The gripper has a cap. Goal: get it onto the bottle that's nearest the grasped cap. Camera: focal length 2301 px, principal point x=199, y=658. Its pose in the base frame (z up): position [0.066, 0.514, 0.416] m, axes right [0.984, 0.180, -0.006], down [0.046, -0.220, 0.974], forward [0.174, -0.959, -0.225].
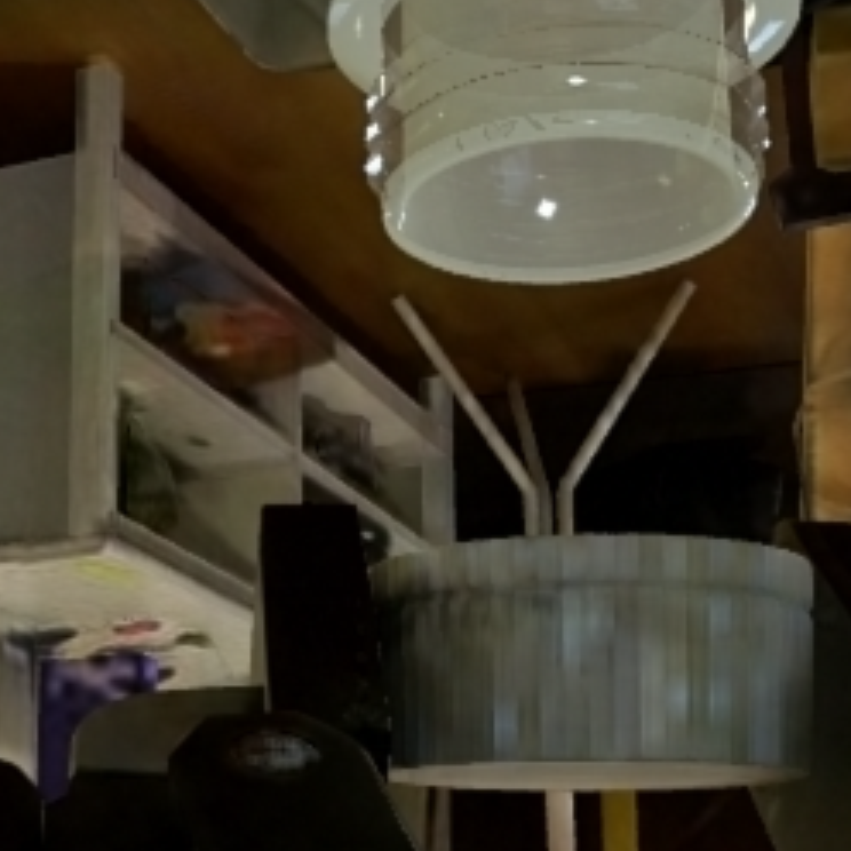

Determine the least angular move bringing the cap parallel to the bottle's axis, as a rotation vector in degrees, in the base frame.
[-6, -1, 0]
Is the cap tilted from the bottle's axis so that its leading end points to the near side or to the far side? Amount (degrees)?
Near side, 6°
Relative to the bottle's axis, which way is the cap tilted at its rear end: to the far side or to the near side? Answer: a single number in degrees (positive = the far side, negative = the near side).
6
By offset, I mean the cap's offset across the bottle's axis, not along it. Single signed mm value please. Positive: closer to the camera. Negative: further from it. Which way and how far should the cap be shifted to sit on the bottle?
11
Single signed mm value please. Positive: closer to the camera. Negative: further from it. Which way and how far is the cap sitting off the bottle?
-11
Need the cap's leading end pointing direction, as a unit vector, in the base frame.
[-0.02, 0.10, -0.99]
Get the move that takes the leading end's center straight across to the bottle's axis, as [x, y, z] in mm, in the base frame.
[-4.1, 9.8, 0.0]
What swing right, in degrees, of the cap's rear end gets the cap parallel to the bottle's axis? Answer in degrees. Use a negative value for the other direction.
1
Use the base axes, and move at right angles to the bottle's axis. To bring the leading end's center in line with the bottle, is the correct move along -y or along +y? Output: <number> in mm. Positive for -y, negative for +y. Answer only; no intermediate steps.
-10
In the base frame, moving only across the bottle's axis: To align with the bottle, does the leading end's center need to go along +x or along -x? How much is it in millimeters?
-x, 4 mm
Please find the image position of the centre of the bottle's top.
x=567, y=213
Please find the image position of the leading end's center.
x=586, y=569
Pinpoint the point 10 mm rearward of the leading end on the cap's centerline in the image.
x=588, y=712
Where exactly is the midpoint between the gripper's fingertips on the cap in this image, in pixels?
x=551, y=631
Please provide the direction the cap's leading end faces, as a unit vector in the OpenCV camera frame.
[0.01, -0.99, 0.12]
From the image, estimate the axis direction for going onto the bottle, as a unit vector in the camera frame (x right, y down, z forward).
[0.01, -0.97, 0.22]
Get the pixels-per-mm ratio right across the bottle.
15.0
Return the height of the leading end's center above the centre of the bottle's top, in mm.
22 mm
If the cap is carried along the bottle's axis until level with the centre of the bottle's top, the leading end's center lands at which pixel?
x=576, y=272
